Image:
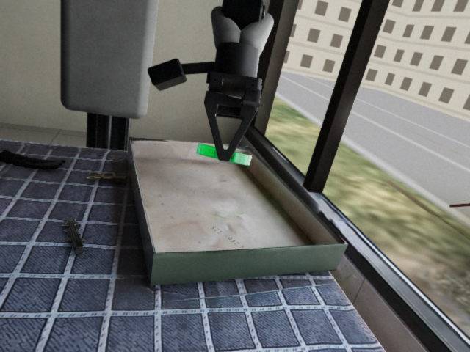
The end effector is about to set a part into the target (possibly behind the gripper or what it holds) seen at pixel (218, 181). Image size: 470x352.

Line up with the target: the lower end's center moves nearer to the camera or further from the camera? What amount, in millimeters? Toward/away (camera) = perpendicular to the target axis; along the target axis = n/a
Unclear from this view: probably between 47.0 mm nearer and 33.0 mm nearer. I'd look again from closer, or from another side.
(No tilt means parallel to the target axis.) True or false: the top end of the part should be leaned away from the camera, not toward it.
False
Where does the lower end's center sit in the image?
(222, 159)
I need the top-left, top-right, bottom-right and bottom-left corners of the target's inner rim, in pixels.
(129, 137), (247, 146), (345, 243), (155, 254)
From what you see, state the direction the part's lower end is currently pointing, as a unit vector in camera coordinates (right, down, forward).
[-0.23, 0.97, 0.05]
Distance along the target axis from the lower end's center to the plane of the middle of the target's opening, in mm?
17.5 mm
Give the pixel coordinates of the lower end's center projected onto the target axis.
(220, 169)
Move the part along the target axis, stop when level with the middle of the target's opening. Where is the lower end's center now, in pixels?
(220, 170)
